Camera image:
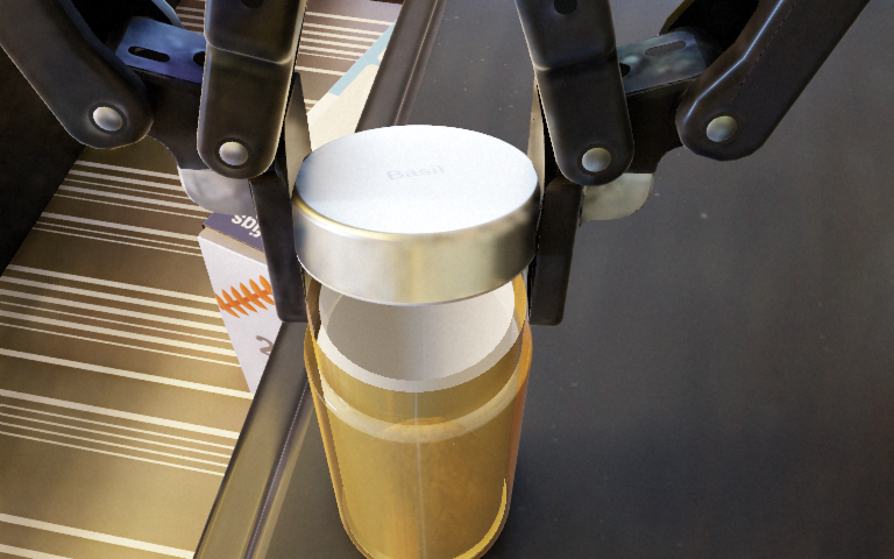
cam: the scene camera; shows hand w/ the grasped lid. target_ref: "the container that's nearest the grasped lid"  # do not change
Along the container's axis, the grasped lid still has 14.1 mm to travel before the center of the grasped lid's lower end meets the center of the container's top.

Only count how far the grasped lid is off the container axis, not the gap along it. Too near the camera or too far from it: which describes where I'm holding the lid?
Too far from it.
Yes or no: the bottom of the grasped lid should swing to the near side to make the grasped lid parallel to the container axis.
no
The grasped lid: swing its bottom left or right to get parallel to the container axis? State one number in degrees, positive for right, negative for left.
1
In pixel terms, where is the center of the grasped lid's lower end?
(416, 237)
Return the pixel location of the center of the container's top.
(418, 333)
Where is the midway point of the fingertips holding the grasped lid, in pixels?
(420, 299)
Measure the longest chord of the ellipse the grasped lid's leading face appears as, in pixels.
243
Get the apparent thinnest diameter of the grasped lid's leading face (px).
124
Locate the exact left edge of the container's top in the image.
(306, 337)
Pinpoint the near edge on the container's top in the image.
(422, 433)
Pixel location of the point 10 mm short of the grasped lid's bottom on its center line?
(415, 189)
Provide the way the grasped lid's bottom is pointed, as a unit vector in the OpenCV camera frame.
[0.00, 0.84, 0.55]
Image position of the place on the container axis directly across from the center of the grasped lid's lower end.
(416, 287)
